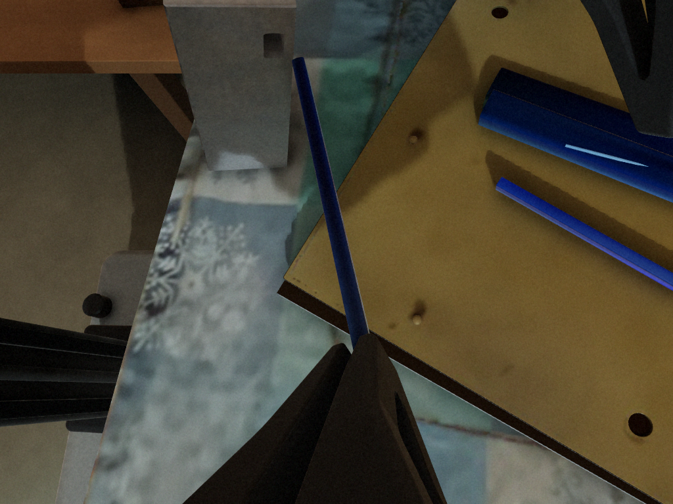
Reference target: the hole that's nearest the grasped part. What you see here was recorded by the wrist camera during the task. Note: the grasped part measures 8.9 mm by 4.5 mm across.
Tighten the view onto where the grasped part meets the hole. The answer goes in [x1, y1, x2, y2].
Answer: [200, 0, 390, 190]
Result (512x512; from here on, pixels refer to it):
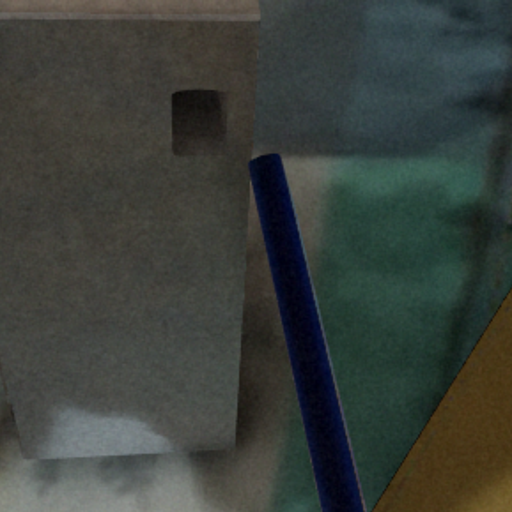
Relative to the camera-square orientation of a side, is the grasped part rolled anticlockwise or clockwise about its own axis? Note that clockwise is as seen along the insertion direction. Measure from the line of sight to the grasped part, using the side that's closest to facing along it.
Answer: anticlockwise
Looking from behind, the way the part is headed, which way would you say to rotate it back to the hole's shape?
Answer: Clockwise.
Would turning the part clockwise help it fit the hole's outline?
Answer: Yes.
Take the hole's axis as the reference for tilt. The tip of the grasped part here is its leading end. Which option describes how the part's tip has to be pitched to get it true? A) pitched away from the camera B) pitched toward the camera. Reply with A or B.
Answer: B
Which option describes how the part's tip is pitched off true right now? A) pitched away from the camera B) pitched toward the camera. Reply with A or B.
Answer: A
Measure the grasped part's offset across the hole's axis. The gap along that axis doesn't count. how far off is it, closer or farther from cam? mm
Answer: farther, 4.9 mm
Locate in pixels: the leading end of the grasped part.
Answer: [270, 181]
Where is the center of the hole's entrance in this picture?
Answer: [199, 123]
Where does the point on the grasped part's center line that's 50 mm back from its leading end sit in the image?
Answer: [336, 476]
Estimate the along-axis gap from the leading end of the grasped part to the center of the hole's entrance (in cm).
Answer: 0.61 cm
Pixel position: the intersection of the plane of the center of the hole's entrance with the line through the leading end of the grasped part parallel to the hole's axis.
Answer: [265, 144]
